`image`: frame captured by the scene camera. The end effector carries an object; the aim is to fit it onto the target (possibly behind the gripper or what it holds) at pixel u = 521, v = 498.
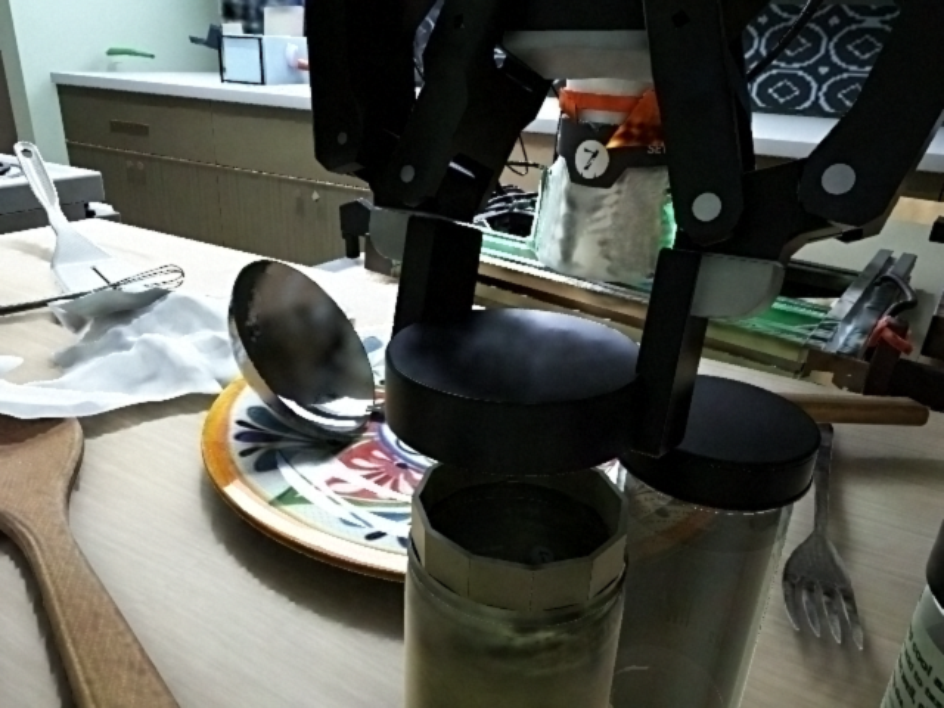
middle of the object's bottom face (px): (513, 409)
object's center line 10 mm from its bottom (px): (515, 363)
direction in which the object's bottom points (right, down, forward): [-0.02, 0.93, 0.37]
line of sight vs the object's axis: 64°
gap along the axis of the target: 19.3 mm
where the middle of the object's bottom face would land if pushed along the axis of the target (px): (507, 491)

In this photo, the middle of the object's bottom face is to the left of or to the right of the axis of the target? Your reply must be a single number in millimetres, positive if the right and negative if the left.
-3.0

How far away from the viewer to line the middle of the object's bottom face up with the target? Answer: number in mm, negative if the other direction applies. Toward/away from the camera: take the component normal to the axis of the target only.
-1.9

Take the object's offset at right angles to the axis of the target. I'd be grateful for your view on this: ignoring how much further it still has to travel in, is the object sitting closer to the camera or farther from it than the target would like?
farther

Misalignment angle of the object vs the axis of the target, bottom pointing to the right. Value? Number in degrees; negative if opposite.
1

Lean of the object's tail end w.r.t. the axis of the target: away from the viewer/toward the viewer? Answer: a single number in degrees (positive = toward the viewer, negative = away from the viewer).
-1
